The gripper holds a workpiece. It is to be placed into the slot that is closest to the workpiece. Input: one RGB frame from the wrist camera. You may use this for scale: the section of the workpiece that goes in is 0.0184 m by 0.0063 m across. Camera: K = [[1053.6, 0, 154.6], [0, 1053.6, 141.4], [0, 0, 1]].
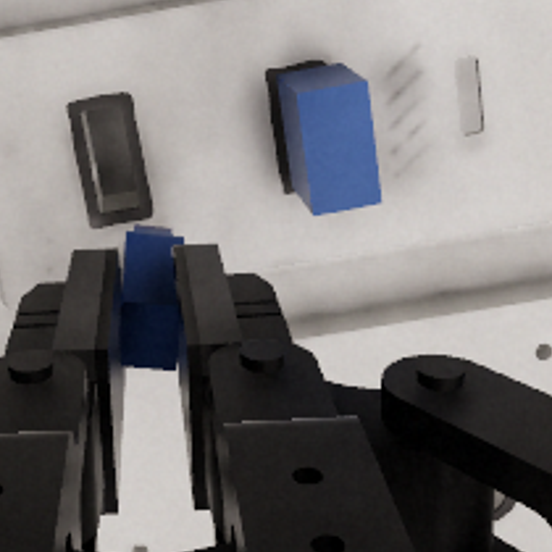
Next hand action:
Swing the workpiece's rear end 5° further from the camera, pivoting on its leading end. Turn it 16° anticlockwise, as seen from its rear end. Move the workpiece 6.9 mm to the left and 15.3 mm nearer to the camera. Then guide it straight in.
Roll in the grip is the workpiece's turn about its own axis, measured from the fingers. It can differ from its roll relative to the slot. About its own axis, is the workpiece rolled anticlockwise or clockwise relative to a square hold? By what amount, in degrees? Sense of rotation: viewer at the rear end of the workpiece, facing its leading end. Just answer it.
9° clockwise
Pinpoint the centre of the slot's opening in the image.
(110, 160)
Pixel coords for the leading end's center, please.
(147, 279)
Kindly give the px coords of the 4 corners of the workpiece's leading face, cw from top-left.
(134, 224), (172, 227), (159, 333), (122, 329)
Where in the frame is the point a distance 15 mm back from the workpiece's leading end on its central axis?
(148, 309)
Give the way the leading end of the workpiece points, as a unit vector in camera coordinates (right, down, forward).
[-0.02, -0.18, 0.98]
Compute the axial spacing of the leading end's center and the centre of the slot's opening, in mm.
17.1
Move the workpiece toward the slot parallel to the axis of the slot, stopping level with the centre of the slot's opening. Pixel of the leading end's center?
(146, 242)
